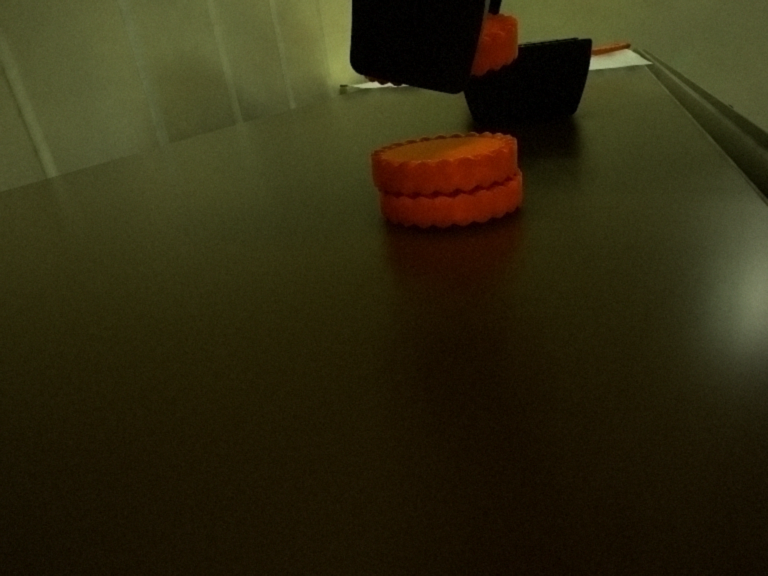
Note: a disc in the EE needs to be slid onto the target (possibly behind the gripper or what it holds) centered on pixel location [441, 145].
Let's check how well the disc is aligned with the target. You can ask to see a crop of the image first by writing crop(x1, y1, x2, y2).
crop(270, 0, 550, 280)
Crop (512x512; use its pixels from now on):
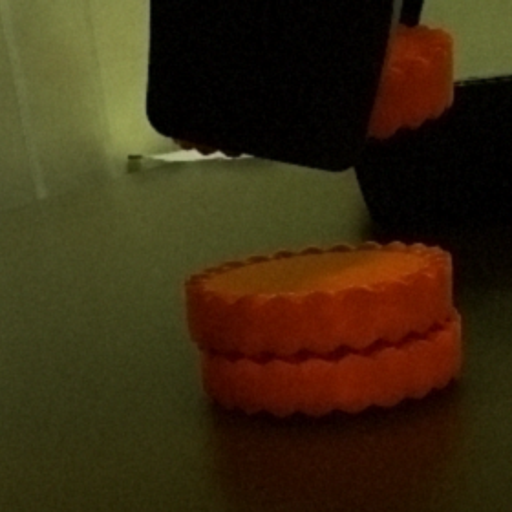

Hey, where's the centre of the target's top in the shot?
[314, 266]

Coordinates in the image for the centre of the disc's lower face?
[309, 118]

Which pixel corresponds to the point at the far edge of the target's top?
[313, 245]

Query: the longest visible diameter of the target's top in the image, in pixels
272 px

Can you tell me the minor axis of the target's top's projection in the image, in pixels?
48 px

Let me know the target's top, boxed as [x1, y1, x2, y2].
[182, 241, 452, 296]

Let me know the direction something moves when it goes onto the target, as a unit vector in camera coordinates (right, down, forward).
[0.12, 0.90, 0.41]

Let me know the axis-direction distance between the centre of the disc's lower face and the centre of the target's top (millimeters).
16.4 mm

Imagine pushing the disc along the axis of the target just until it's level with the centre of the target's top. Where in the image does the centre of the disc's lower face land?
[319, 263]

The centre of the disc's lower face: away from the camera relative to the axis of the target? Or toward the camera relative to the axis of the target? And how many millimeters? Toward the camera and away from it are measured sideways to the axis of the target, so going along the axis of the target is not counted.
Away, 1.8 mm

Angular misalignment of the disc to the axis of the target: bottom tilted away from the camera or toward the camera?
Away

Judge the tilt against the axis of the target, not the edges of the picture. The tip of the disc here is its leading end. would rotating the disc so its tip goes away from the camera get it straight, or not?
no

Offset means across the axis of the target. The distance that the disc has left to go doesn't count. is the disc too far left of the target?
no

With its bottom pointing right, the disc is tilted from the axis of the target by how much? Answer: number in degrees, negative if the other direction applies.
1
